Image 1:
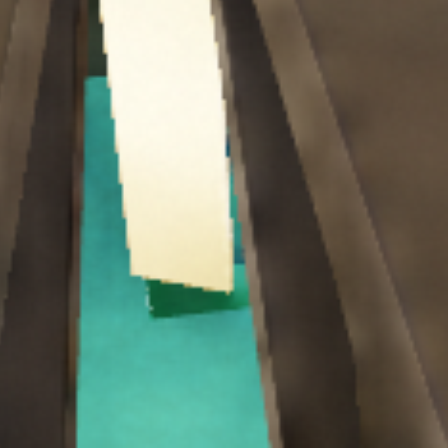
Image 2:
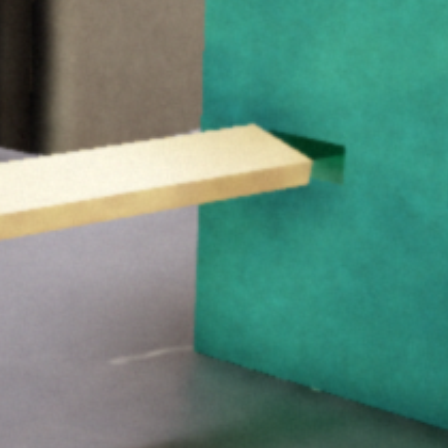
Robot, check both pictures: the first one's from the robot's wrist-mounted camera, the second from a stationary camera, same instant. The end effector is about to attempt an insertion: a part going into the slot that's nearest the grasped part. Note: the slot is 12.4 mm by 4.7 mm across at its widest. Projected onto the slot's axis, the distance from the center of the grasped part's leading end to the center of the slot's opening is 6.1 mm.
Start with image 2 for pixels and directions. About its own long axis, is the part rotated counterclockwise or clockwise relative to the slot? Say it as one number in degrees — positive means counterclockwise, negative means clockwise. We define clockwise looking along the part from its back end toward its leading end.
-14
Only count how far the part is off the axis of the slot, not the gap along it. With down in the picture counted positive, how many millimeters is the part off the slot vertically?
-0.8 mm
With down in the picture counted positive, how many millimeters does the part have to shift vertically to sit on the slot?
0.8 mm
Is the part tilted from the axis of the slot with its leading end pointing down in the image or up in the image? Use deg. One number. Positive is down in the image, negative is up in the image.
0
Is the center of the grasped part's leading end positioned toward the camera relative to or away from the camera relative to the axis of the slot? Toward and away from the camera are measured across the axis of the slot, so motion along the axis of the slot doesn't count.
Toward
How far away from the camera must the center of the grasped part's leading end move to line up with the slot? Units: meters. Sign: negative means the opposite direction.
0.0024
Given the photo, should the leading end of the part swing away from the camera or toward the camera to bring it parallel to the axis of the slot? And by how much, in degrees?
1 deg away
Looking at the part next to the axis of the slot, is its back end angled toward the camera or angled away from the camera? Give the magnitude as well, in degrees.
1 deg away
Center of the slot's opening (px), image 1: (203,290)
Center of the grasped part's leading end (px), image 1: (183,271)
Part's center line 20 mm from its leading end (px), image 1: (173,146)
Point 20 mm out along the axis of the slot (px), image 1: (192,170)
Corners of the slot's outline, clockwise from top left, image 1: (145,275), (255,262), (262,306), (149,320)
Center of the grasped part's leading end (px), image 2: (282,153)
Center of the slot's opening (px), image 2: (305,157)
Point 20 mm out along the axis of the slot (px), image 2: (184,177)
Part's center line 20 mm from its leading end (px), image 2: (156,174)
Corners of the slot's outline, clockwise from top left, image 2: (268,129), (345,146), (343,185), (266,167)
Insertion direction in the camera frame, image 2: [0.72, -0.11, 0.68]
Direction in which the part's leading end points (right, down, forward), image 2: [0.73, -0.11, 0.67]
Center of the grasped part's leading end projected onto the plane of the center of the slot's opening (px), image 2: (318,147)
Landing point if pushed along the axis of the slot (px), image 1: (186,307)
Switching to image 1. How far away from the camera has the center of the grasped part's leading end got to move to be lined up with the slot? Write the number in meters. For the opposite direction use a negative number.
0.0015
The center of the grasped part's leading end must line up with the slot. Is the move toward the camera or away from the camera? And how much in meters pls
0.0015 m away
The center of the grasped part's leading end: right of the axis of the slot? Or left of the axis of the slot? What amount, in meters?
0.0020 m left
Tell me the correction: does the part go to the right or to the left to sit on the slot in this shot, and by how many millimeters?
To the right, 2.0 millimeters
